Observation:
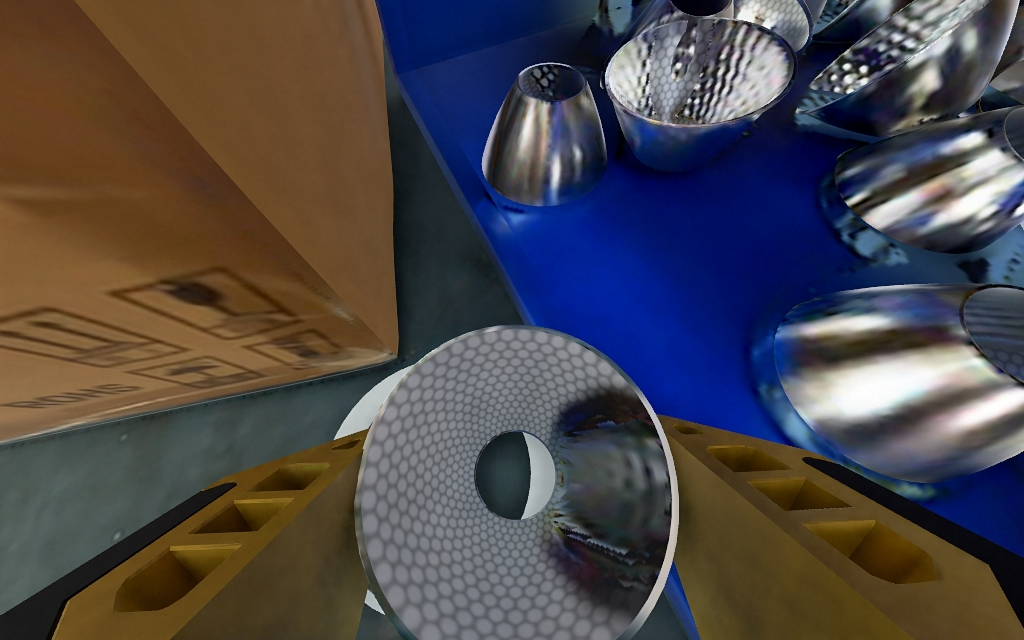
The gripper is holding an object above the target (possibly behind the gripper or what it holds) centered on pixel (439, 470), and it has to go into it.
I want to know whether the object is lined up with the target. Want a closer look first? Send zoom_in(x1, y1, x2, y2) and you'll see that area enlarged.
zoom_in(170, 60, 750, 640)
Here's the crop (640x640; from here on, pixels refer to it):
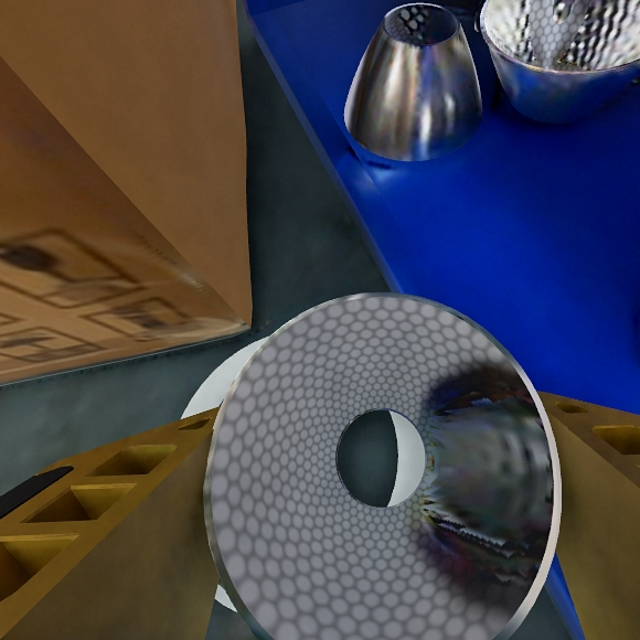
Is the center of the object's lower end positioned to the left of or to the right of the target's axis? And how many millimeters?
29.0 mm right
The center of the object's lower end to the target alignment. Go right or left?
left
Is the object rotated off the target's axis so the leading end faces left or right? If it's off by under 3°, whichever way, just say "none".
none
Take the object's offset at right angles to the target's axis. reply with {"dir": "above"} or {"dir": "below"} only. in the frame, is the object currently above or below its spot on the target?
{"dir": "below"}
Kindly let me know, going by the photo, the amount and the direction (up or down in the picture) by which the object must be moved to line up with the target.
Up, 0.7 mm
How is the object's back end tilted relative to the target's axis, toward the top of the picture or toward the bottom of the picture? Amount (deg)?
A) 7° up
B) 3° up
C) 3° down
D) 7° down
B
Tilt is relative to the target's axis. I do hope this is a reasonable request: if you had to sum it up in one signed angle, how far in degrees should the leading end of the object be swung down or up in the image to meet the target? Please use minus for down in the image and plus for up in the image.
+3°
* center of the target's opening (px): (297, 453)
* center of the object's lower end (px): (381, 455)
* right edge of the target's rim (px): (402, 453)
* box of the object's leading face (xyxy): [331, 403, 431, 515]
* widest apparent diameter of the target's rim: 240 px
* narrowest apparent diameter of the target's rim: 207 px
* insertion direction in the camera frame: [0.01, 0.42, 0.91]
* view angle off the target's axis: 12°
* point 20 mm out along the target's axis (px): (282, 453)
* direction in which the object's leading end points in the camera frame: [0.01, 0.47, 0.88]
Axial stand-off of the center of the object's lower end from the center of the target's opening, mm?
Hard to tell from nearly end-on: roughly 0 to 10 mm. A look from the side would settle it.
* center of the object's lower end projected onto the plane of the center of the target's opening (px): (381, 455)
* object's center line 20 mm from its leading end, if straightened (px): (381, 456)
